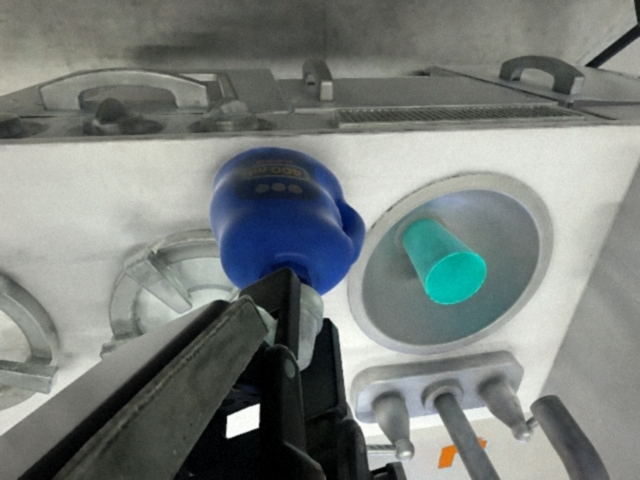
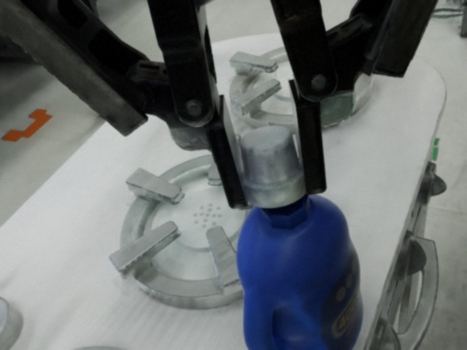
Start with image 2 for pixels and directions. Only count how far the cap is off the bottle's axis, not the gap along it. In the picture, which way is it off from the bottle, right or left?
left

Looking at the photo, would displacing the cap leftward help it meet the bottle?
No

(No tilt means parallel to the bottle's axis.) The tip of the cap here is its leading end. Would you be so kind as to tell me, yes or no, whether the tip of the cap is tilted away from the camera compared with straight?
No

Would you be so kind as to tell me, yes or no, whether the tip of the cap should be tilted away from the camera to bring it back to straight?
Yes

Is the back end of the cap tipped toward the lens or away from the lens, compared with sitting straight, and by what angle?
Away from the lens, 14°

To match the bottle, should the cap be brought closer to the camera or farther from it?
Closer
